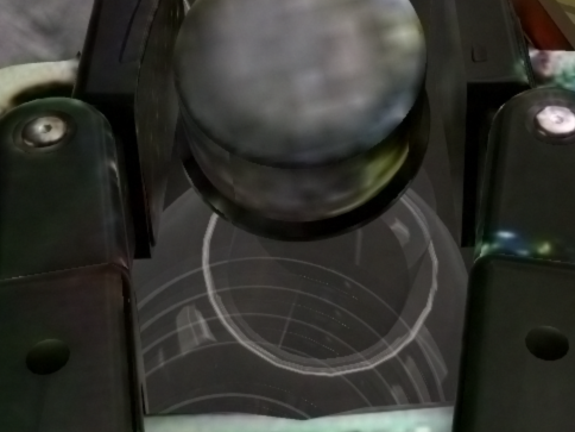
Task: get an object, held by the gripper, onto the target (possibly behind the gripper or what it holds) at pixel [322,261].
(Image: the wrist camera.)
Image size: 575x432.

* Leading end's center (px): (303, 123)
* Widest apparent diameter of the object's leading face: 254 px
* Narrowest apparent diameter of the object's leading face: 227 px
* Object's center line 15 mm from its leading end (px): (299, 63)
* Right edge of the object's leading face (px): (428, 149)
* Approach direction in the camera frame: [-0.19, 0.70, 0.69]
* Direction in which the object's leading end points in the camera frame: [-0.02, 0.59, 0.80]
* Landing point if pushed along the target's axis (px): (278, 226)

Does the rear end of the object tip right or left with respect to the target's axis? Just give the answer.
Left

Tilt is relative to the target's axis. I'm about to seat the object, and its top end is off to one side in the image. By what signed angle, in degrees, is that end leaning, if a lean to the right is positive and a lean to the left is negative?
-8°

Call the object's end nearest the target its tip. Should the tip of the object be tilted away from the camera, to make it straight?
No

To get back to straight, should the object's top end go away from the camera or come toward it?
Away

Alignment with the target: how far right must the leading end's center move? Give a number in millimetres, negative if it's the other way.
7.2

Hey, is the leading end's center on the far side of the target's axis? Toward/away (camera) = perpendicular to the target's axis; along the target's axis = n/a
Yes
